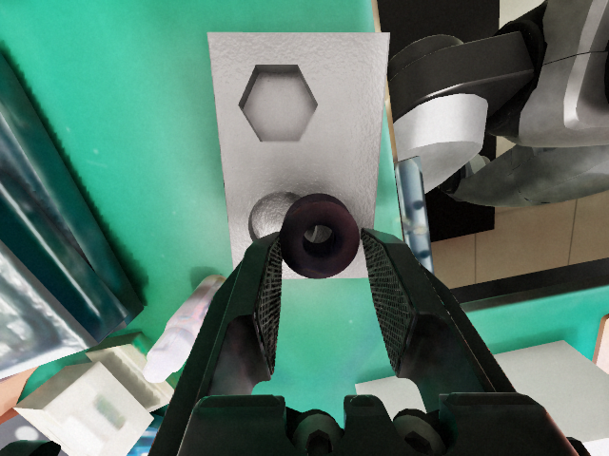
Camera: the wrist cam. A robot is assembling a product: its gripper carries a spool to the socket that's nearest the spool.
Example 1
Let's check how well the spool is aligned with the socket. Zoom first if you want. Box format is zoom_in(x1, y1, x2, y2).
zoom_in(270, 110, 470, 310)
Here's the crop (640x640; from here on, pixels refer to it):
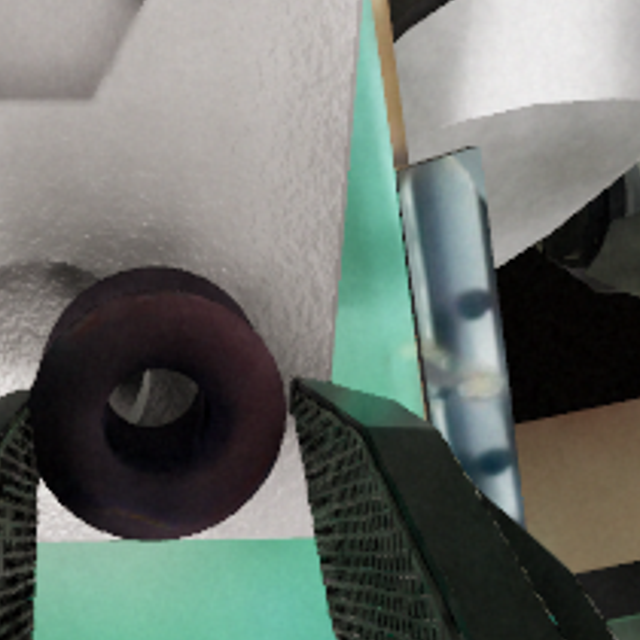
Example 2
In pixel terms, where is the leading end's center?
(151, 381)
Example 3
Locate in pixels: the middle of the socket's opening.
(40, 374)
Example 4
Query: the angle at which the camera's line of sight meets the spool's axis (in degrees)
19°
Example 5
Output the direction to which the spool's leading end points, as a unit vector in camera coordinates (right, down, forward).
[-0.02, -0.32, 0.95]
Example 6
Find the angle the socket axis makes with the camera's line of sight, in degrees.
17°
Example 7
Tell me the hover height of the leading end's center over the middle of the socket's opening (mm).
12 mm
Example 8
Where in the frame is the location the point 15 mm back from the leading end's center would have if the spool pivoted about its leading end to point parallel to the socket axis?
(160, 416)
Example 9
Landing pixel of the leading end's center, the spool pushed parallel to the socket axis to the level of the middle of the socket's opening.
(145, 358)
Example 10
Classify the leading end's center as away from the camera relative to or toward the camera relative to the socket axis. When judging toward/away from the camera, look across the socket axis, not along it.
Toward
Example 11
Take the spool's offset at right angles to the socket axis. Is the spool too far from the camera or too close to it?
Too close to the camera, by 3 mm.
